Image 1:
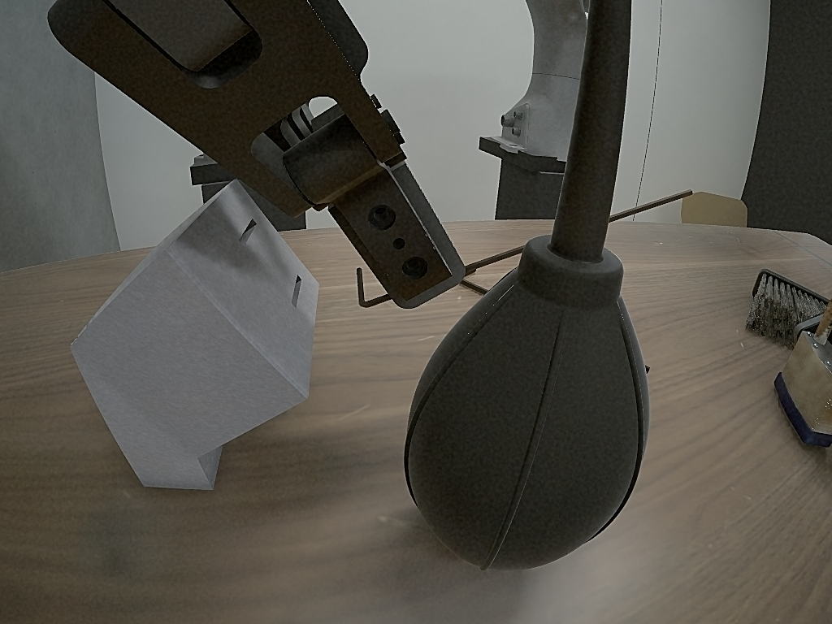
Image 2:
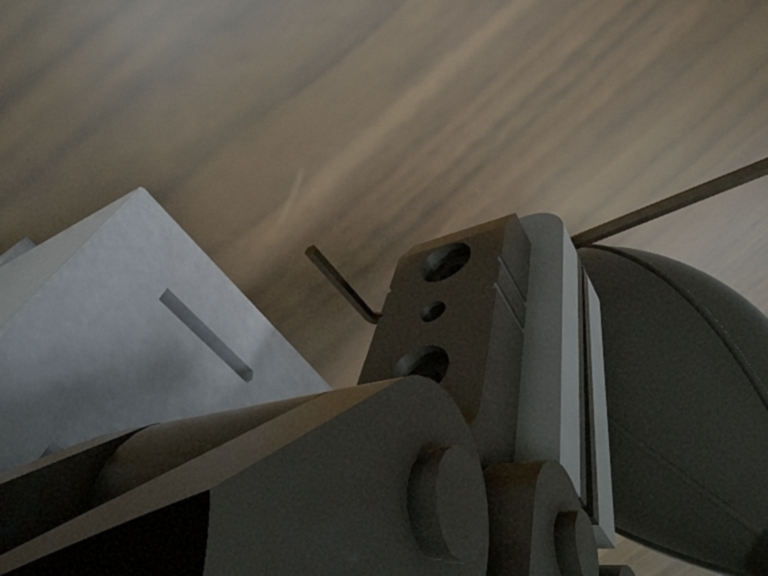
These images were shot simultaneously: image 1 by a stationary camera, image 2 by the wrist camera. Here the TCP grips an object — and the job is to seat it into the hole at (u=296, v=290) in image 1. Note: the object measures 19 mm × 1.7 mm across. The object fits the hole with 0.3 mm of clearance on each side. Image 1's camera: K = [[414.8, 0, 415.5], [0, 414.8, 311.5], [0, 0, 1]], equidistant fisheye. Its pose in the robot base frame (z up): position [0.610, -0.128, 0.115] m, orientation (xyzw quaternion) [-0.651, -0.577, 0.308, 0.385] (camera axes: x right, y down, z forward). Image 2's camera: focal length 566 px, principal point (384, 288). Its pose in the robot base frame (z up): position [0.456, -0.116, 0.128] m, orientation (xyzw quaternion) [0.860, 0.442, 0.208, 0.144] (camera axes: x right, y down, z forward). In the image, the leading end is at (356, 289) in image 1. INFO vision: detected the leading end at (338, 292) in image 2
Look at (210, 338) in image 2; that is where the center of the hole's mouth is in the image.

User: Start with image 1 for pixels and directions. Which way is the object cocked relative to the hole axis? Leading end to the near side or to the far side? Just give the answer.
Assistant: near side
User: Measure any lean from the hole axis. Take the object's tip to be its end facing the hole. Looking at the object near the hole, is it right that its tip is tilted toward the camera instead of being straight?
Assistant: Yes
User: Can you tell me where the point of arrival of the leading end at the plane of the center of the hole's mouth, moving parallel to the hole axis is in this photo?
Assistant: (311, 316)
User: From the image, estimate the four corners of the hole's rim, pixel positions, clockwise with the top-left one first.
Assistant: (297, 274), (301, 279), (295, 308), (291, 303)
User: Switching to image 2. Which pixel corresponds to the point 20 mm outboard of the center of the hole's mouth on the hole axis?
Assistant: (310, 308)
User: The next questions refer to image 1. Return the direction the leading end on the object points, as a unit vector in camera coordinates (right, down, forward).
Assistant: [-0.94, 0.34, 0.06]
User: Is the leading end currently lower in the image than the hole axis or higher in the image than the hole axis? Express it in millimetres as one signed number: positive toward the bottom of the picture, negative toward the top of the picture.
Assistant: +10
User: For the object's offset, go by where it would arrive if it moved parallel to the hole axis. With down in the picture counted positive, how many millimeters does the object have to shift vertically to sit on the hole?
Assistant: -10 mm
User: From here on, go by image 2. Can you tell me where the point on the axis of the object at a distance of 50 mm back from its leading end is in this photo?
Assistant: (697, 137)
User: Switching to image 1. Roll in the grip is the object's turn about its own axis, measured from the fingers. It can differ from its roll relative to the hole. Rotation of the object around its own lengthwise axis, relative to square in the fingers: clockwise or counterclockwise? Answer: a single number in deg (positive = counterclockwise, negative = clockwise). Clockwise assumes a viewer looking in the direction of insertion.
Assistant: +10.0
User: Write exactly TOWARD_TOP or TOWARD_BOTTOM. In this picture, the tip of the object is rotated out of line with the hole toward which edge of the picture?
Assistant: TOWARD_TOP
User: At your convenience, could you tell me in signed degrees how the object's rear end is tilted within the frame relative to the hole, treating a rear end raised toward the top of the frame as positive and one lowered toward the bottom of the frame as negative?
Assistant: -10.8°
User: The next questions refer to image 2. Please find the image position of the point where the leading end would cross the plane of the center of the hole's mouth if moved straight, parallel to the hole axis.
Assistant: (254, 319)
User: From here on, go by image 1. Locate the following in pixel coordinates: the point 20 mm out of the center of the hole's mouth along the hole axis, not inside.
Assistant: (346, 258)
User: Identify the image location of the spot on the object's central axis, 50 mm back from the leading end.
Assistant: (506, 235)
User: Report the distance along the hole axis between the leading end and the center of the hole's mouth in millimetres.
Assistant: 18 mm
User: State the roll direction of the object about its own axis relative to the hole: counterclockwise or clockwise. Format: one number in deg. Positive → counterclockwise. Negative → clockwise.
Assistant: +11.2
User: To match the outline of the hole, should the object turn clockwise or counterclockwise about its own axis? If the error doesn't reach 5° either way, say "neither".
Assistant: clockwise
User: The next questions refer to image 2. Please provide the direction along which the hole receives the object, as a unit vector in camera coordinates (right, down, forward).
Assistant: [-0.82, 0.25, 0.52]
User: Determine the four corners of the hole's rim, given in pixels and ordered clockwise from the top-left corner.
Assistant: (167, 287), (255, 373), (249, 385), (158, 299)
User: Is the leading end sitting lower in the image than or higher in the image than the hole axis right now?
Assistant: higher
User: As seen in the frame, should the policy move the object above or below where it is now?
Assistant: Below
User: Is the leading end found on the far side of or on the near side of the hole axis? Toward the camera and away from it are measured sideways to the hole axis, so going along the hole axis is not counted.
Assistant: far side
